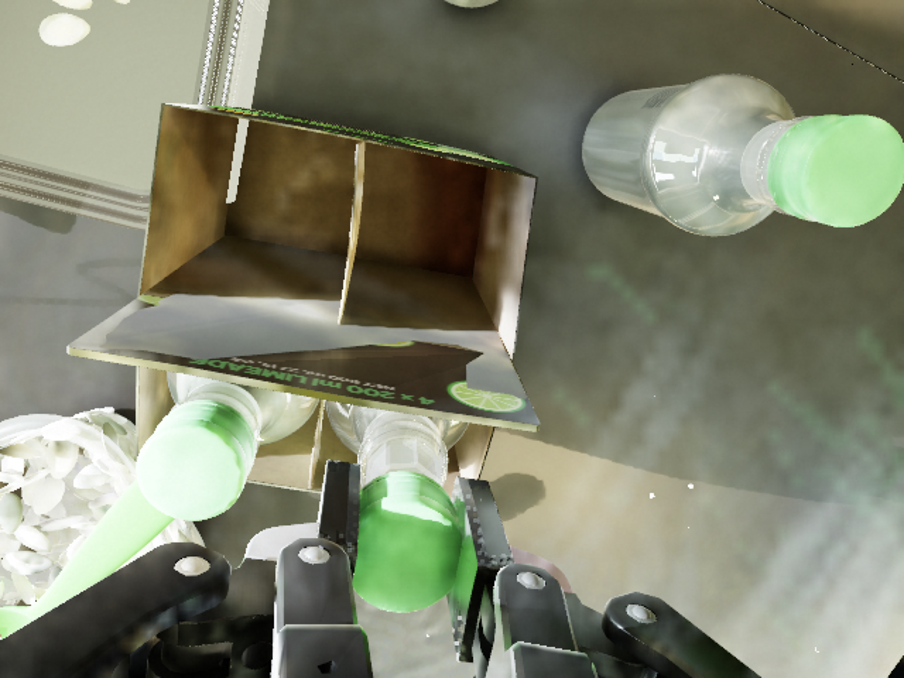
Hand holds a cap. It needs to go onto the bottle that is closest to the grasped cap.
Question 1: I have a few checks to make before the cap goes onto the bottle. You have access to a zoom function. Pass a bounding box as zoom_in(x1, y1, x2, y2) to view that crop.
zoom_in(310, 370, 520, 580)
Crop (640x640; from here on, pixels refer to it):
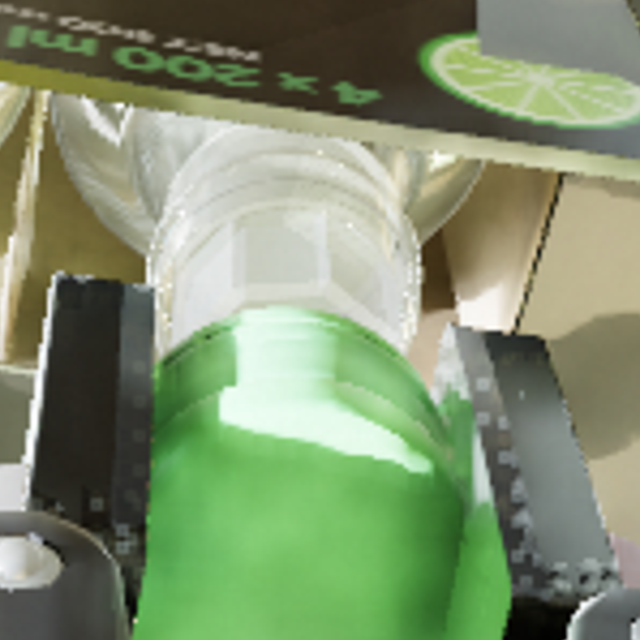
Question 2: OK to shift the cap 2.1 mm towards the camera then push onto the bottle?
No. That move goes the wrong way. Swing the cap's back end 5° away from the camera, pivoting on its leading end. Shift the cap 2.1 mm away from the camera. Then push it straight on.
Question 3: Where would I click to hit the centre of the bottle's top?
(288, 387)
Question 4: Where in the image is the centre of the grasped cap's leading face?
(280, 460)
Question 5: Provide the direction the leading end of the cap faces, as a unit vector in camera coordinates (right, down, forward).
[-0.11, -0.21, 0.97]
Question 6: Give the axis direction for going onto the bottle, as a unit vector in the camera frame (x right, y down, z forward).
[-0.08, -0.29, 0.95]
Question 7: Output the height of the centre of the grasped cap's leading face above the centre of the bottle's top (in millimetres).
14.8 mm
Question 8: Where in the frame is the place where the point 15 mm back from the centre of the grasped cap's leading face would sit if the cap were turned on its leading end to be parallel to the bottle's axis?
(283, 576)
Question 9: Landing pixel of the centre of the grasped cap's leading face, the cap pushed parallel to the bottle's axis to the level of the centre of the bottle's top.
(277, 364)
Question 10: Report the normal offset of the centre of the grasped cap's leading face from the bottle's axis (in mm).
2.3 mm
